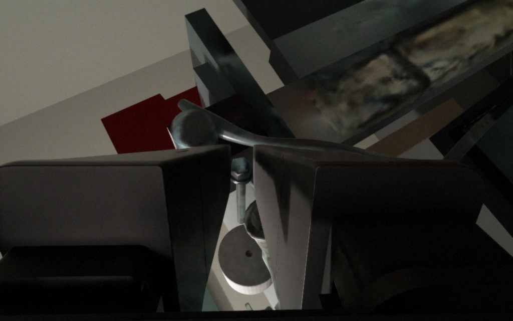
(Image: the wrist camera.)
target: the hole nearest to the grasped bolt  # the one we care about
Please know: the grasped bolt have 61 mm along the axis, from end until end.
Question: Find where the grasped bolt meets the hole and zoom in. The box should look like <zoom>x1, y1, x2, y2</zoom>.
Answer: <zoom>190, 180, 290, 280</zoom>
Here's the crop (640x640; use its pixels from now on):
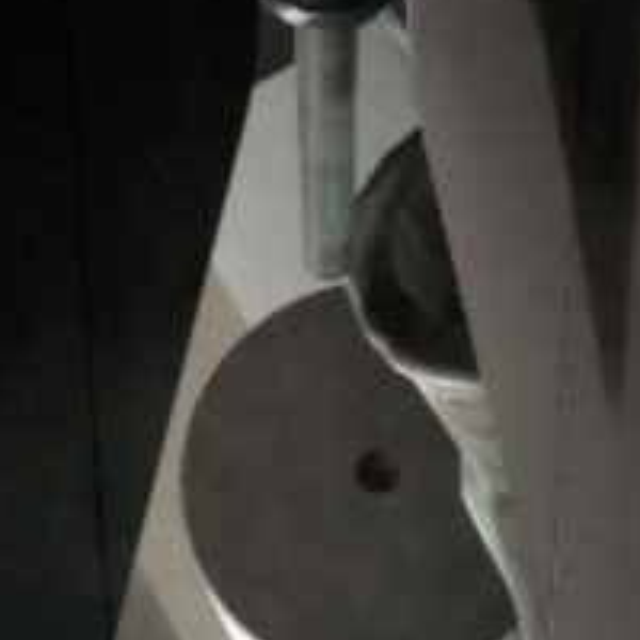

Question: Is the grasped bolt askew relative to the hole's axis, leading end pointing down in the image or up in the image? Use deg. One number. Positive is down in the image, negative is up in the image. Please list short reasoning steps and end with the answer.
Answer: Leading end at [328, 259]
30 mm back along its center line: [327, 114]
If it were straight, that would be at [305, 116]
The difference has a component of 1.9 px up in the image
At about 12.6 px/mm, that's 1.9 / 12.6 = 0.2 mm
Its rear end leans asin(0.2 / 30) = 0° that way
Answer: 0

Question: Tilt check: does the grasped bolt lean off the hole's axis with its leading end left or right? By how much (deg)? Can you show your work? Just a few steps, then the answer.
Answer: Leading end at [328, 259]
30 mm back along its center line: [327, 114]
If it were straight, that would be at [305, 116]
The difference has a component of 21.6 px right
At about 13.61 px/mm, that's 21.6 / 13.61 = 1.6 mm
Its rear end leans asin(1.6 / 30) = 3° that way, so its leading end points left
Answer: 3 degrees left

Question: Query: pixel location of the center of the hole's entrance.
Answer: [377, 471]

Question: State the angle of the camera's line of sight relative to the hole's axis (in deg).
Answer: 15

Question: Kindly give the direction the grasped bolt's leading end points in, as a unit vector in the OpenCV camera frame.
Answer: [-0.04, 0.52, 0.86]

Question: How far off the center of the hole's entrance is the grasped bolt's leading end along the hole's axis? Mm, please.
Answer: Hard to tell from nearly end-on: about 64 to 90 mm. A look from the side would help.

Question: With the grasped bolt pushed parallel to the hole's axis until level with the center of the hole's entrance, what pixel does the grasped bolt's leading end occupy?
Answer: [363, 474]
